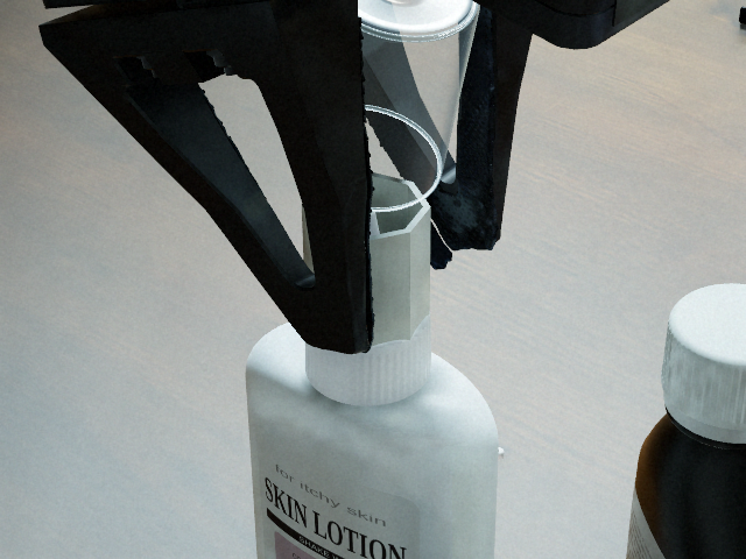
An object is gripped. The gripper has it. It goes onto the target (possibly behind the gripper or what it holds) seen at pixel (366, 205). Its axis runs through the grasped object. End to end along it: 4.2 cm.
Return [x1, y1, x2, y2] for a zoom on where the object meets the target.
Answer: [190, 0, 520, 330]
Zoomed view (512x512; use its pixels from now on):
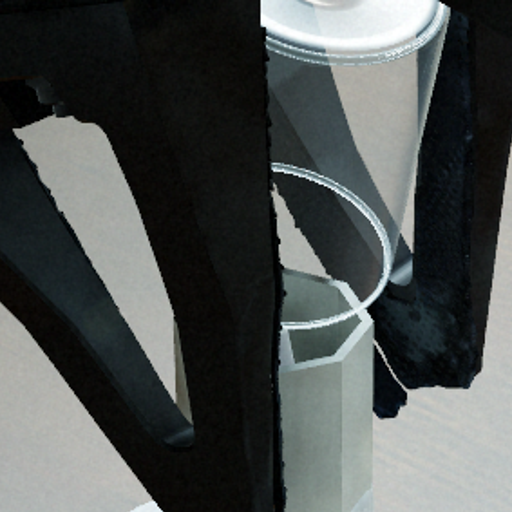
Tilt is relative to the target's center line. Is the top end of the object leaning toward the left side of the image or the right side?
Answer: Right side
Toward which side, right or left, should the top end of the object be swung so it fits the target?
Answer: left
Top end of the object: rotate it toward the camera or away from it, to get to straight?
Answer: Away
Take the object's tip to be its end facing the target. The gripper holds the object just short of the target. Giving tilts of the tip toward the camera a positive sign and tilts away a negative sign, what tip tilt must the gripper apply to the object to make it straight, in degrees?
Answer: +10°
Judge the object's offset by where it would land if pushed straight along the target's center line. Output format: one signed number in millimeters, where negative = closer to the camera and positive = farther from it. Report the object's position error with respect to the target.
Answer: -0.7
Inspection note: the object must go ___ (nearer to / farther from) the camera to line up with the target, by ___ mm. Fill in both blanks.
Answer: Farther from, 0.7 mm
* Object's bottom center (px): (270, 245)
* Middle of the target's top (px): (273, 319)
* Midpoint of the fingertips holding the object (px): (332, 445)
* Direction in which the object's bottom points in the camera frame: [-0.16, 0.70, 0.70]
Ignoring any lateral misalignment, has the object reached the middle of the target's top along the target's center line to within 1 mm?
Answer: No
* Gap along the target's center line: 11.6 mm
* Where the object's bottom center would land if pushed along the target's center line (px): (272, 322)
